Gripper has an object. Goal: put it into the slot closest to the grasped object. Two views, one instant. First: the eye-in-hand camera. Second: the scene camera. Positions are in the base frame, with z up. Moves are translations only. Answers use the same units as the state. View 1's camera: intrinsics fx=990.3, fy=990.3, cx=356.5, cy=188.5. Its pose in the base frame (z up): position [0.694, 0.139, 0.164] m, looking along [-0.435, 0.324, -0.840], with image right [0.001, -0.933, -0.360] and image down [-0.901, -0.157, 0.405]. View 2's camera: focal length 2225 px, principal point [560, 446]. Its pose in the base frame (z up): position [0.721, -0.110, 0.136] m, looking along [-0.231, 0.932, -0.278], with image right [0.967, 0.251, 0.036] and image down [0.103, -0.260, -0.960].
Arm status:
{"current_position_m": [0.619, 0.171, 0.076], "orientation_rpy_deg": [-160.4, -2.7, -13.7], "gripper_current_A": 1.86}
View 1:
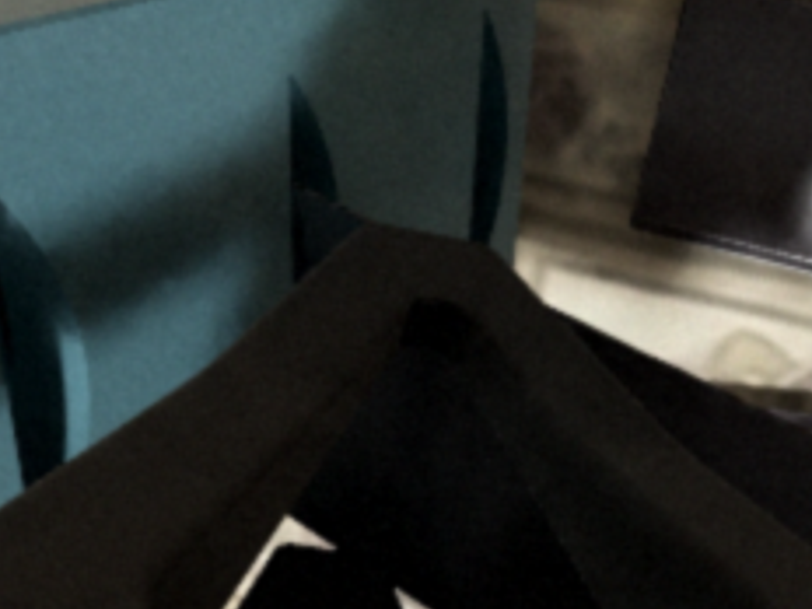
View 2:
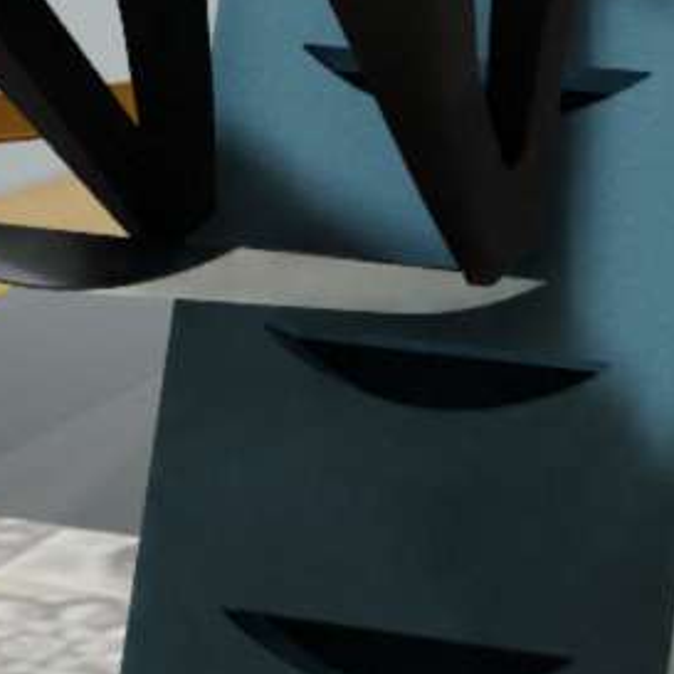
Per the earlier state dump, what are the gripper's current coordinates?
[0.619, 0.171, 0.076]
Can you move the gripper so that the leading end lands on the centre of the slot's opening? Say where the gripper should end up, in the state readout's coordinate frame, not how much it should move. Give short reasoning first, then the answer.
Now at [0.619, 0.171, 0.076]
Move by [0.006, 0.001, -0.013]
x: 0.619 + 0.006 = 0.625
y: 0.171 + 0.001 = 0.172
z: 0.076 - 0.013 = 0.063
=> [0.625, 0.172, 0.063]
